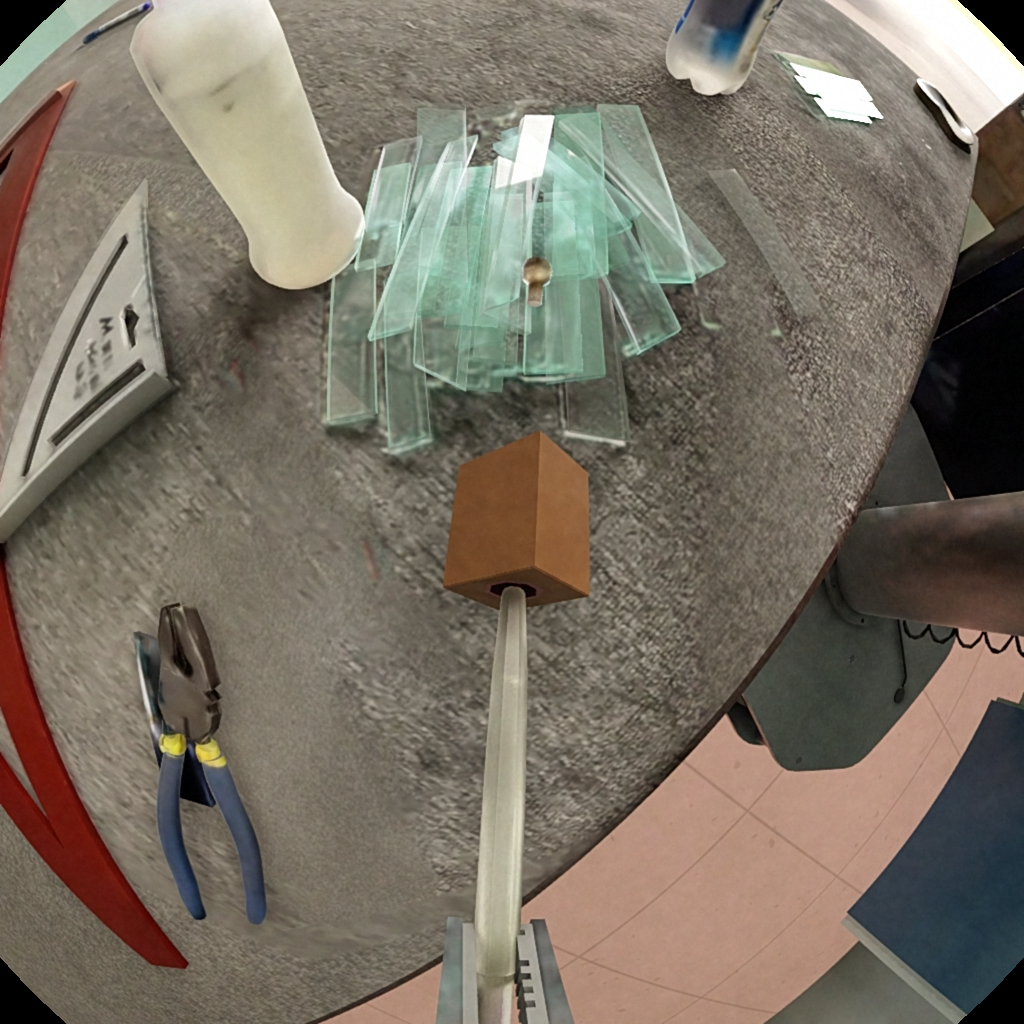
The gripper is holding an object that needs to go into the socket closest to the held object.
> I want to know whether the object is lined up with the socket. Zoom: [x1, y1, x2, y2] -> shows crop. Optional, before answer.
[460, 540, 630, 710]
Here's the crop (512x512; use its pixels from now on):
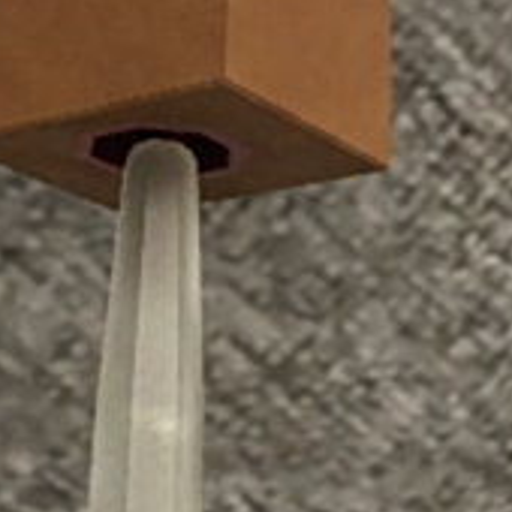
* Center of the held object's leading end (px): [161, 153]
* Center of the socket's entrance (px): [162, 153]
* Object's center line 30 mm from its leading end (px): [147, 437]
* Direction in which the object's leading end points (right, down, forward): [0.04, -0.78, 0.62]
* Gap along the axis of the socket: 1.7 mm
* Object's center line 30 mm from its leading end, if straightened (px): [141, 448]
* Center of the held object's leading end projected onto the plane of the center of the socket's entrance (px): [162, 138]
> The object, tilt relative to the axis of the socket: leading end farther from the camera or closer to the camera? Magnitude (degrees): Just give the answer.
Farther, 10 deg
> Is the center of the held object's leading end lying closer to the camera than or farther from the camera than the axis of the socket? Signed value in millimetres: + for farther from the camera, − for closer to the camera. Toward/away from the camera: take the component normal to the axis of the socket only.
-4.9
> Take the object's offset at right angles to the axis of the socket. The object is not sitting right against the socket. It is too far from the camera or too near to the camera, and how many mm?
Too near to the camera, by 4.9 mm.
